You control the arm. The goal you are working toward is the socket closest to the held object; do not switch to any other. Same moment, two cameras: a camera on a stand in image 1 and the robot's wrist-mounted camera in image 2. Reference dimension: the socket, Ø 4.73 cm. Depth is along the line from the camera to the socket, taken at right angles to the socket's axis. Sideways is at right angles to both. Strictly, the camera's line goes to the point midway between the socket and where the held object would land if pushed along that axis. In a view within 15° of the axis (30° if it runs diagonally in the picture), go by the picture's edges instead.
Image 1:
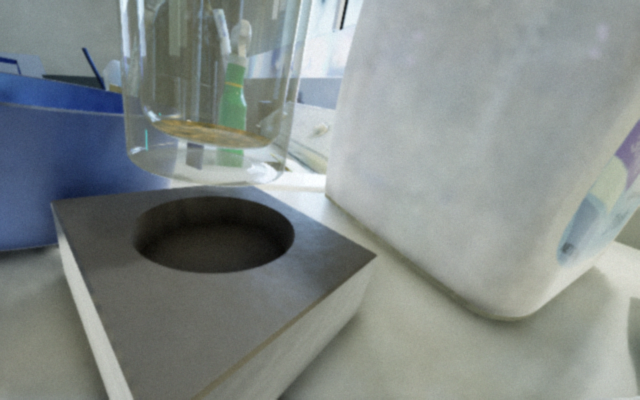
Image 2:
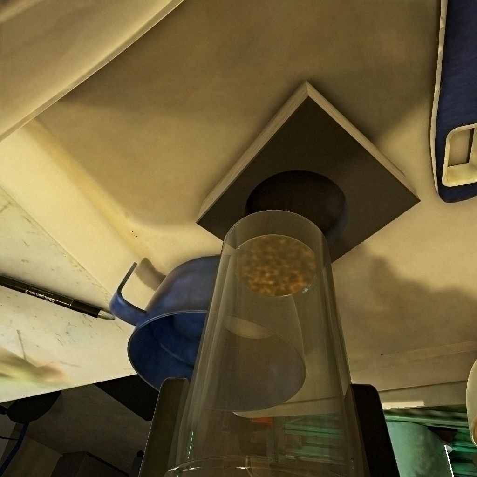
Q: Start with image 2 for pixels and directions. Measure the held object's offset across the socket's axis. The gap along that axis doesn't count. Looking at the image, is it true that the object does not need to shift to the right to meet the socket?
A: No

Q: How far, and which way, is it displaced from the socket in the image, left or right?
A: 9 mm left

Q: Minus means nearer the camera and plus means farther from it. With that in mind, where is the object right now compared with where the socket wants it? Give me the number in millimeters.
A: +6 mm

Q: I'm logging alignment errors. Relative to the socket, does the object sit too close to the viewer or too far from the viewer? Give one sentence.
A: It sits too far from the viewer.

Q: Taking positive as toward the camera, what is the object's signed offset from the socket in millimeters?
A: -6 mm
